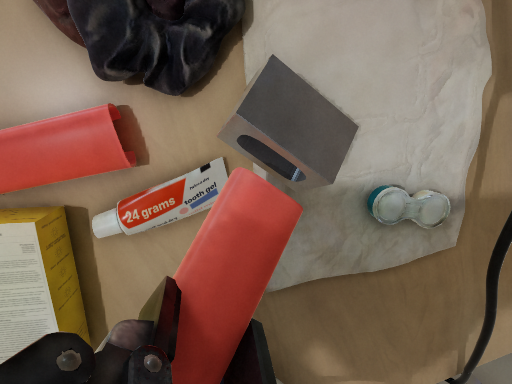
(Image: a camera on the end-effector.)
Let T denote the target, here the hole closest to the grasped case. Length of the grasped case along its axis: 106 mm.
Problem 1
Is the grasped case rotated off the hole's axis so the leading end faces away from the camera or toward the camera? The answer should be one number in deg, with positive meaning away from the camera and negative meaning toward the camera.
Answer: 7
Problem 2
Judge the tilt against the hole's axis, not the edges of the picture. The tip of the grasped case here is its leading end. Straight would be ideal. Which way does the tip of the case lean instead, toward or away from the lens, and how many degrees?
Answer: Away from the lens, 7°
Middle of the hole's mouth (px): (271, 159)
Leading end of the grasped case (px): (268, 190)
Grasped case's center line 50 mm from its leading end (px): (221, 281)
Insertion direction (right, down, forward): [0.46, -0.84, 0.29]
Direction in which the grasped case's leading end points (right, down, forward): [0.43, -0.80, 0.41]
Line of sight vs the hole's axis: 66°
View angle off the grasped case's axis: 65°
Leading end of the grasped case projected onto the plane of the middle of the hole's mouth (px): (282, 163)
